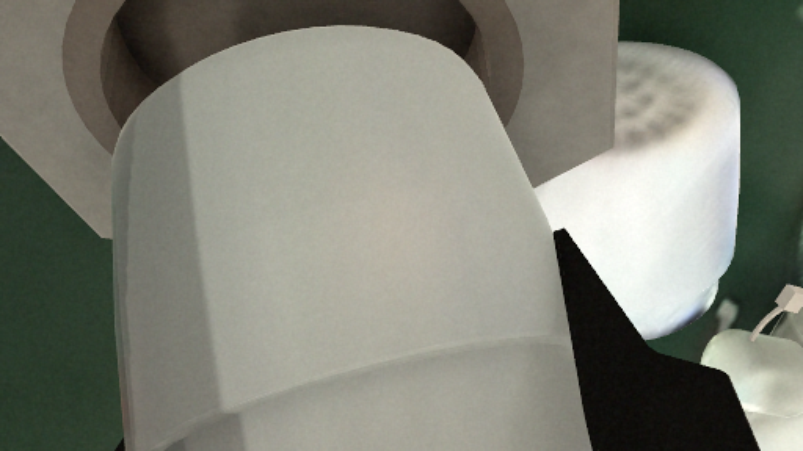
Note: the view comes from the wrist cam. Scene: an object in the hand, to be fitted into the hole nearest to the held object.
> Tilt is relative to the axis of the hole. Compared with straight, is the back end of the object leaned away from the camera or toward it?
Away from the camera

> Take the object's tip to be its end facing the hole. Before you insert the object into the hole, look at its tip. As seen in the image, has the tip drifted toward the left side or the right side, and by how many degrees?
The left side, 12 degrees

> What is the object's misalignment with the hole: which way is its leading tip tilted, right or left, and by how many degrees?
Left, 12 degrees

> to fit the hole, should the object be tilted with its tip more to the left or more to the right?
right
